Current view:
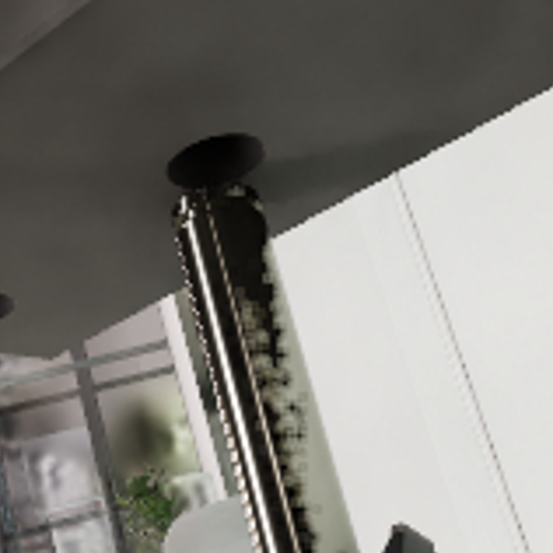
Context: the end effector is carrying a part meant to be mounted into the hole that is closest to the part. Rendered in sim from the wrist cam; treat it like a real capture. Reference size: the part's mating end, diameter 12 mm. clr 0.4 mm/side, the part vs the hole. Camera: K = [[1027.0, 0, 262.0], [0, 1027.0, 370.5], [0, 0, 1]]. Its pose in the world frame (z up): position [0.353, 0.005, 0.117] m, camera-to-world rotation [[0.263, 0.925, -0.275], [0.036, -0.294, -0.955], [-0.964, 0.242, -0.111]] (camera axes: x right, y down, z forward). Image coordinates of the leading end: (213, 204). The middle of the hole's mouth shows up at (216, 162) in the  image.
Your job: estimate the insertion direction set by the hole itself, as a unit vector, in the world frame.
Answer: [-1.00, 0.00, 0.00]
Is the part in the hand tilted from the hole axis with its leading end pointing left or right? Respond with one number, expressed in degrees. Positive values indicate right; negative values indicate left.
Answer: 1
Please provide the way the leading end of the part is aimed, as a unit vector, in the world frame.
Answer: [-1.00, -0.03, -0.02]
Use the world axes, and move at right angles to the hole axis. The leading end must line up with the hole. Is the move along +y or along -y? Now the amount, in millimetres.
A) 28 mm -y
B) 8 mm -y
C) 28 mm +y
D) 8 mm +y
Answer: D
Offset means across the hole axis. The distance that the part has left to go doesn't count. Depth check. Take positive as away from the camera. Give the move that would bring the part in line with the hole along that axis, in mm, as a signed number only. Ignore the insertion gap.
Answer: -8
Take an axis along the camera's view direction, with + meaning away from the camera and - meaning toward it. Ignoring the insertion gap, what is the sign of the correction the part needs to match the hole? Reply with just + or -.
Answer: -
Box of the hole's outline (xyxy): [166, 133, 265, 188]
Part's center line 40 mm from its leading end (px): (292, 494)
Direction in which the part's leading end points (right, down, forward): [-0.25, -0.92, 0.30]
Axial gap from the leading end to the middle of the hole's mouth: 1 mm
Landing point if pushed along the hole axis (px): (210, 194)
